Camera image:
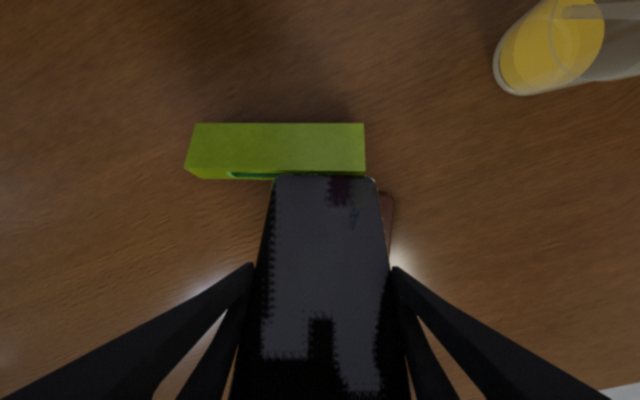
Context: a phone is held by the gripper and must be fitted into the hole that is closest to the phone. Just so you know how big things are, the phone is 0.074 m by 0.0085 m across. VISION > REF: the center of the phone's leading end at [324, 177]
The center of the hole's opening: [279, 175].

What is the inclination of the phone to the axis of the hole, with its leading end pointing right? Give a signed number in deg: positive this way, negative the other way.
1

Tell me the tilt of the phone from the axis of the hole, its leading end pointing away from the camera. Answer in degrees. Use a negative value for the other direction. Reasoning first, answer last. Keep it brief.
If it were straight, the phone would be seen about 66° from end-on
It's seen about 50° from end-on
Its rear end leans 66 - 50 = 16° towards the camera, so its leading end points away from the camera
Final answer: 16

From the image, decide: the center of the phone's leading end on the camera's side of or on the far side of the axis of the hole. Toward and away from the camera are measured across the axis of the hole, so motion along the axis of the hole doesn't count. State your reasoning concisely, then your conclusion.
Leading end at [324, 177], hole at [279, 175]
Gap along the axis ≈ 1.7 mm
Pushed straight in, it lands at [324, 175]
Its miss has a component of 4.3 px towards the camera
Scale that way ≈ 0.54 px/mm
Offset = 4.3 / 0.54 = 8.0 mm
Final answer: Camera's side

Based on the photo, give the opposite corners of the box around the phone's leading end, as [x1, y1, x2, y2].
[280, 172, 369, 181]

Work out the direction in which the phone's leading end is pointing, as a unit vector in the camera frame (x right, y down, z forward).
[0.03, -0.84, 0.54]

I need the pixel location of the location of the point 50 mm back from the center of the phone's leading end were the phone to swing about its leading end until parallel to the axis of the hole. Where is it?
[322, 246]
